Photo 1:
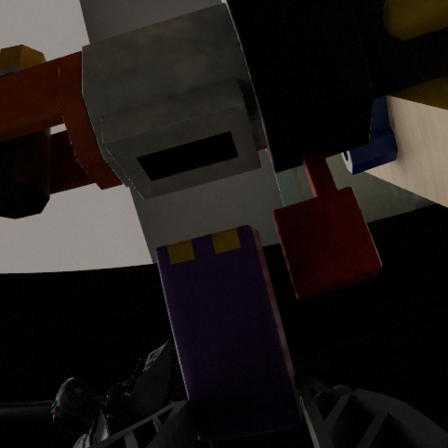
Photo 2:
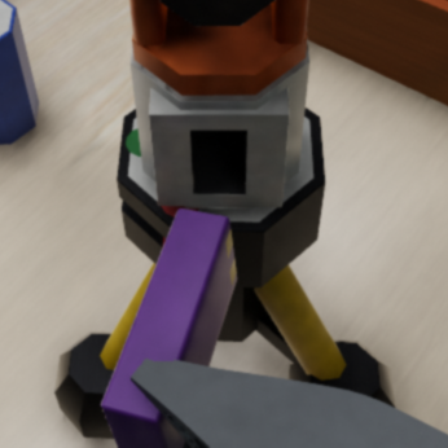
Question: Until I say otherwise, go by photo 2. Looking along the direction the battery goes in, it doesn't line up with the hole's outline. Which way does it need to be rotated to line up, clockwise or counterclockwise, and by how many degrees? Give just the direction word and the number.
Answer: clockwise 5
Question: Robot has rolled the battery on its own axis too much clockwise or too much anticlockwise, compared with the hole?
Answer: anticlockwise
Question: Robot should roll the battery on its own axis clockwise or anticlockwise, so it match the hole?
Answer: clockwise
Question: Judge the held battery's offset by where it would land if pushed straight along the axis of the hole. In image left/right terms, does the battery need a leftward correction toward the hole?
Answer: No
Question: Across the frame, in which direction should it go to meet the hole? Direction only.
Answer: right
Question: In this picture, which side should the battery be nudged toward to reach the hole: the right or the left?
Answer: It should be nudged toward the right.
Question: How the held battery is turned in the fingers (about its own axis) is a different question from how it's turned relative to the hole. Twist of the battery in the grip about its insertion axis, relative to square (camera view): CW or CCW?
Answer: CCW
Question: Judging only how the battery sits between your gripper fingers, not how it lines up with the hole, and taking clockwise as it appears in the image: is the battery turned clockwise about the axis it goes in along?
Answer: No
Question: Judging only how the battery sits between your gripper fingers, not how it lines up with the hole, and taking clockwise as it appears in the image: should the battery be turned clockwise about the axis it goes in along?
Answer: Yes
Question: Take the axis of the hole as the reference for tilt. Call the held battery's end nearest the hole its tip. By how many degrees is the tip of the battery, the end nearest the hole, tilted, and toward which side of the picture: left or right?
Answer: 15° to the right
